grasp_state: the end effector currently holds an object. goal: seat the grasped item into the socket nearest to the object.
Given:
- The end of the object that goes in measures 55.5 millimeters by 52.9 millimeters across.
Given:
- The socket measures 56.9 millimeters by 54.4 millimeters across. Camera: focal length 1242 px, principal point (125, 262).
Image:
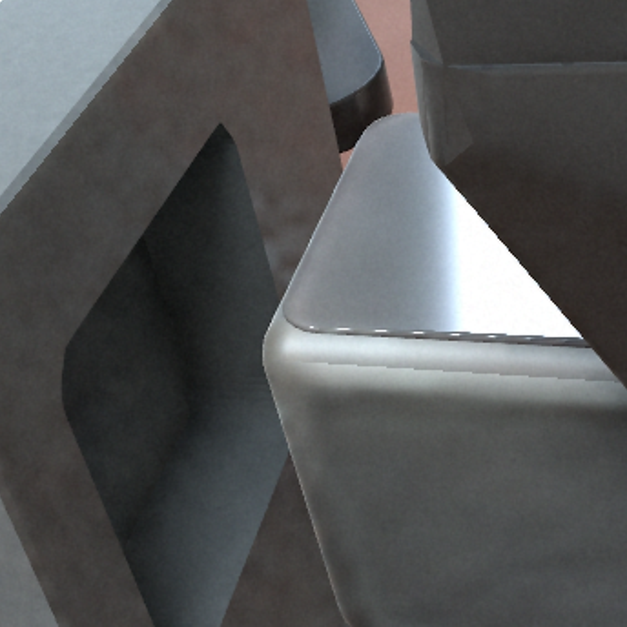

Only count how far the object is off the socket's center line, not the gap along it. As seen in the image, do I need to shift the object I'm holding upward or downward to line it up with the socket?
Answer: downward
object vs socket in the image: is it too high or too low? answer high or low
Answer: high
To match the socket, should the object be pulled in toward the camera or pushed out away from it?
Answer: Pulled in
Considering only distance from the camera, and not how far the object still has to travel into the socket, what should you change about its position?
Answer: Move it closer to the camera
